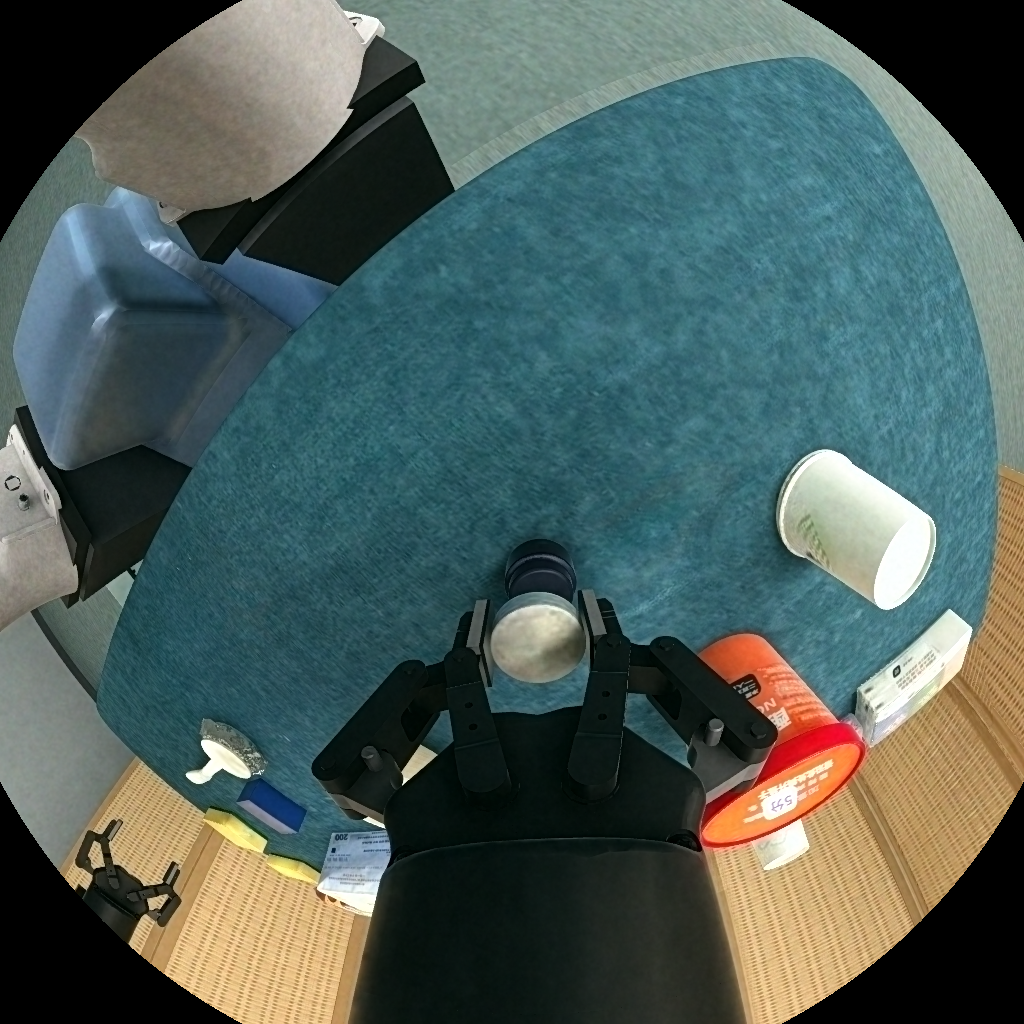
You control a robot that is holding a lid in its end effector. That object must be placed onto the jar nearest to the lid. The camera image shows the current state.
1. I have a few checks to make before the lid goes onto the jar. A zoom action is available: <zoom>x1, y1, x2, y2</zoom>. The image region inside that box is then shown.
<zoom>450, 500, 640, 690</zoom>
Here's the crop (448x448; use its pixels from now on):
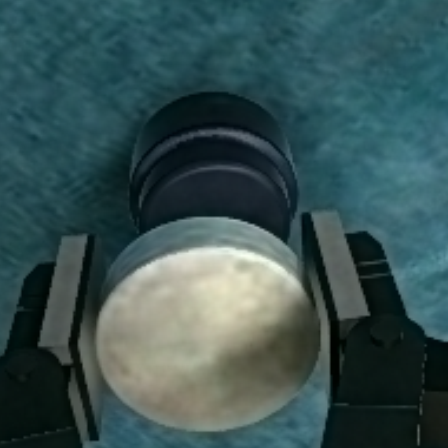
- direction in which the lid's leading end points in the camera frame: [0.04, -0.27, 0.96]
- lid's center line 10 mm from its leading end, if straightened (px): (207, 343)
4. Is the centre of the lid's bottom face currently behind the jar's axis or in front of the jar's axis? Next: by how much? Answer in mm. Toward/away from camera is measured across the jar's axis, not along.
5.6 mm in front
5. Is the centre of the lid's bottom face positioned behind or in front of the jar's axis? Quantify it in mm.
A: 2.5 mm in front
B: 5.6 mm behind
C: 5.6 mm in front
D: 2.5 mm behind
C
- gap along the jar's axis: 35.8 mm
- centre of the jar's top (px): (215, 230)
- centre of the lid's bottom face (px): (206, 309)
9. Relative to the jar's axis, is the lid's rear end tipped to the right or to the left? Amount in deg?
0°
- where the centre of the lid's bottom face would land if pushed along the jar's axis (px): (203, 209)
